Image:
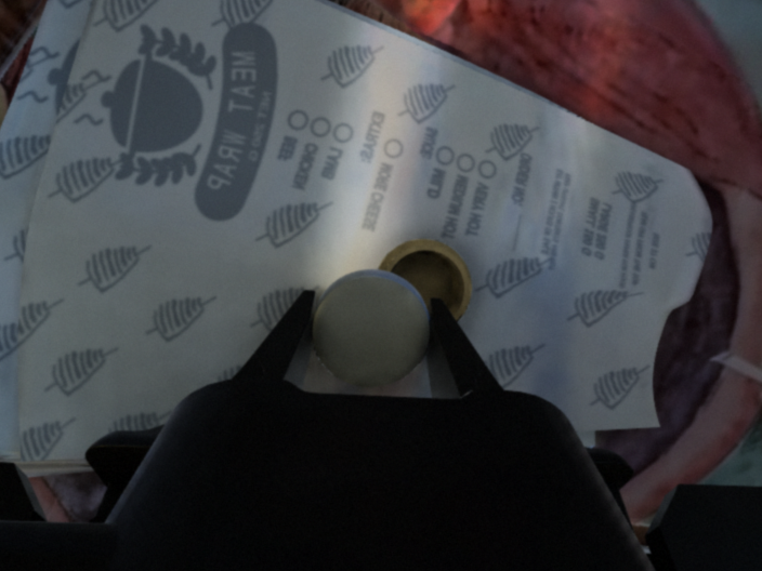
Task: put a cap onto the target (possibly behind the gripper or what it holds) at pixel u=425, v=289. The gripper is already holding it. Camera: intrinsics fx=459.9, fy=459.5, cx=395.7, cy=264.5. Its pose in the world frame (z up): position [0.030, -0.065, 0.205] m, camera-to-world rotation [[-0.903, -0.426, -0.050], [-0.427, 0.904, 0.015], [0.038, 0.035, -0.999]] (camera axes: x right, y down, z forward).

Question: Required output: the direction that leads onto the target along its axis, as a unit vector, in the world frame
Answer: [0.00, 0.00, -1.00]

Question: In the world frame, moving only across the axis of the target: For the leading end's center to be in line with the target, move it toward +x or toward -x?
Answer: -x

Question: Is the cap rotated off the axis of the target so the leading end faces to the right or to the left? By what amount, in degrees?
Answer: left, 1 degree

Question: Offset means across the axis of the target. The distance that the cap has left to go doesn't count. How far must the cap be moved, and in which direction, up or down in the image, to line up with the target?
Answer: 10.6 mm up

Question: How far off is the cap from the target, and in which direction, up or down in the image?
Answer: 10.6 mm down

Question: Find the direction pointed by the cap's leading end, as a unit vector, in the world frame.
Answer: [0.10, -0.17, -0.98]

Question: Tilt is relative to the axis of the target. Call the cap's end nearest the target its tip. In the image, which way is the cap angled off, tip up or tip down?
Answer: Tip up

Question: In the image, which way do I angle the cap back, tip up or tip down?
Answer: Tip down

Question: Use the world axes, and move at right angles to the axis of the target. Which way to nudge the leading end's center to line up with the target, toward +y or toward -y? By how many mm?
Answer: -y, 18.2 mm

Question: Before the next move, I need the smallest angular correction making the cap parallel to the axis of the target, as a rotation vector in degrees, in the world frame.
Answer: [10, 6, 0]

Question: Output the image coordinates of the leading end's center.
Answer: (371,324)

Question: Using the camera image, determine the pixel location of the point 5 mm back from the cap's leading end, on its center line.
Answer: (371,330)

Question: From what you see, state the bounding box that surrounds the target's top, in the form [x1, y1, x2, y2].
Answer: [380, 244, 469, 333]

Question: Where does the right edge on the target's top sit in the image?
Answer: (469,289)

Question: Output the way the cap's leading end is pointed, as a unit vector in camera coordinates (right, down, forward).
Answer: [-0.06, -0.23, 0.97]

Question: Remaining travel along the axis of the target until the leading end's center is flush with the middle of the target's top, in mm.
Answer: Unclear when looking along the axis: roughly 11 to 29 mm. A look from the side would help.

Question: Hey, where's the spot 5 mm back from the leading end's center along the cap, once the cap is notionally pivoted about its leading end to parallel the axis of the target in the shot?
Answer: (371,327)

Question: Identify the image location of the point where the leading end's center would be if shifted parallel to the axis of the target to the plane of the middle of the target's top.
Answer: (372,317)
